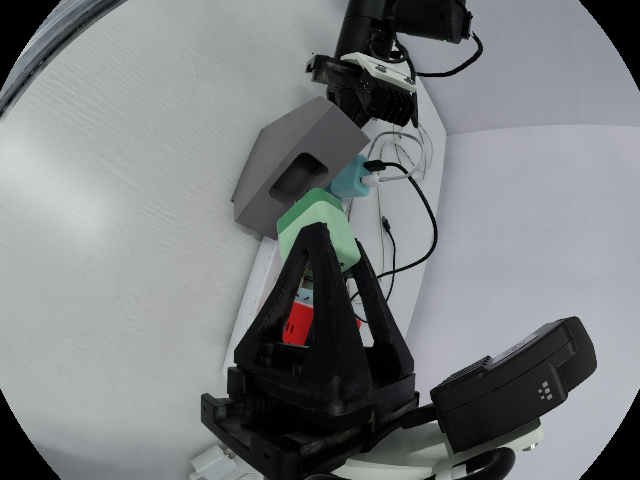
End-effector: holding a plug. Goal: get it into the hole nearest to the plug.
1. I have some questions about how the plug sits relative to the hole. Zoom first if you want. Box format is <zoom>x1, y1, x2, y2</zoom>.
<zoom>230, 100, 370, 240</zoom>
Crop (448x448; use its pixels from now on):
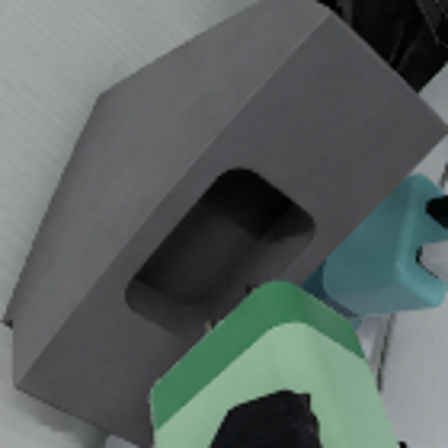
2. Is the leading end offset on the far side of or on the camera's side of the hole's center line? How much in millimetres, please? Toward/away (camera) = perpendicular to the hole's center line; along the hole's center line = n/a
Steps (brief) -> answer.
Leading end at (236, 307), hole at (220, 262)
Gap along the axis ≈ 20.7 mm
Pushed straight in, it lands at (217, 262)
Its miss has a component of 0.9 px towards the camera
Scale that way ≈ 3.56 px/mm
Offset = 0.9 / 3.56 = 0.3 mm
=> Camera's side, 0.3 mm
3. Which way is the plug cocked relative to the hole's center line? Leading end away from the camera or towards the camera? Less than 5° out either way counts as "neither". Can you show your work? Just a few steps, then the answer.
Leading end at (236, 307)
20 mm back along its center line: (252, 373)
If it were straight, that would be at (259, 361)
The difference has a component of 9.7 px away from the camera
At about 3.89 px/mm, that's 9.7 / 3.89 = 2.5 mm
Its tail end leans asin(2.5 / 20) = 7° that way, so its leading end points towards the camera
=> Towards
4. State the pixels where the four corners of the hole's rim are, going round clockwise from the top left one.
(235, 157), (326, 226), (207, 354), (113, 300)
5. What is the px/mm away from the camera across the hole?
3.6
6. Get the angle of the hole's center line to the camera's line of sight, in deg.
31°
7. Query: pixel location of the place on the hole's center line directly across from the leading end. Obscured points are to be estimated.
(240, 307)
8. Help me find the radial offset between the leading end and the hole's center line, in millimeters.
0.8 mm
